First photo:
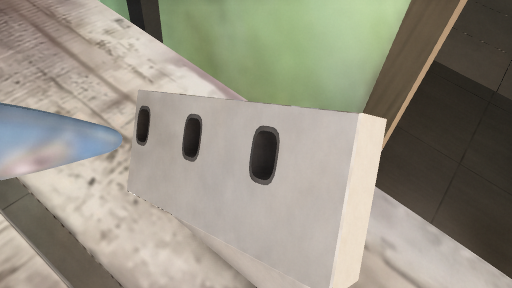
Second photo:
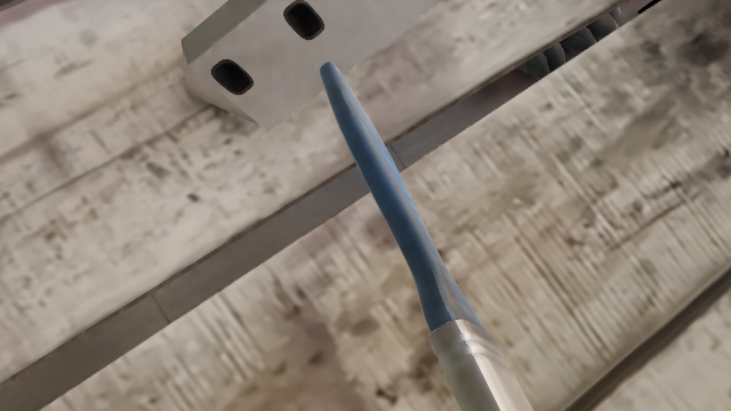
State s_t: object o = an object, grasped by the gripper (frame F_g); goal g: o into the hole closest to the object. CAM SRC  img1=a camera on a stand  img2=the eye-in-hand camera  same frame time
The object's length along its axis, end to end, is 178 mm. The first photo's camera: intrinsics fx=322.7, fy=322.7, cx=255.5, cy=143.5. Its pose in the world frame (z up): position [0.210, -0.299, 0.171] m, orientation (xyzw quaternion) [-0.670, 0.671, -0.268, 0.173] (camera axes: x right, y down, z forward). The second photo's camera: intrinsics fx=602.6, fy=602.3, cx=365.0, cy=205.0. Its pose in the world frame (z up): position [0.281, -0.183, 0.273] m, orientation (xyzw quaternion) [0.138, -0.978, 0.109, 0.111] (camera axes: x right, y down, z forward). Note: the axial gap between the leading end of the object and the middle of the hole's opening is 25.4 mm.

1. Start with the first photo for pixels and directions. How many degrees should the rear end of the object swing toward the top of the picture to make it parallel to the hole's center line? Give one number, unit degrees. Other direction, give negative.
3

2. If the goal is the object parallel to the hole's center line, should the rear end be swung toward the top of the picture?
yes

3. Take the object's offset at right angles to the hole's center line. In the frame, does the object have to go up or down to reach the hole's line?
It has to go up in the frame.

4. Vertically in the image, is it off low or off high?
Low
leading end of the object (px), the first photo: (121, 139)
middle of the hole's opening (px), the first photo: (191, 137)
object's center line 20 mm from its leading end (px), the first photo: (43, 140)
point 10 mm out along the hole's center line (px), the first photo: (167, 136)
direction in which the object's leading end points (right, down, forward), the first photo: [0.67, -0.03, 0.75]
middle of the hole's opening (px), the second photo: (304, 20)
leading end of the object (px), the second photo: (326, 65)
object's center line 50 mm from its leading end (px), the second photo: (381, 174)
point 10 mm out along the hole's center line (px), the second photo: (311, 35)
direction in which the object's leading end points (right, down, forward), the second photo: [-0.34, -0.75, 0.57]
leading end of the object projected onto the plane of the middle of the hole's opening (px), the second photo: (306, 23)
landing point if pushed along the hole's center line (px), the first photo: (190, 142)

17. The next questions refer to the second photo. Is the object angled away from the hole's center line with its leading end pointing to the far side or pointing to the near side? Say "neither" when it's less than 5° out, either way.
neither

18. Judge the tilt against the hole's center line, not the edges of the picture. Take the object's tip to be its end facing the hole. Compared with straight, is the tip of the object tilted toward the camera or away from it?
The tip is tilted 3° toward the camera.
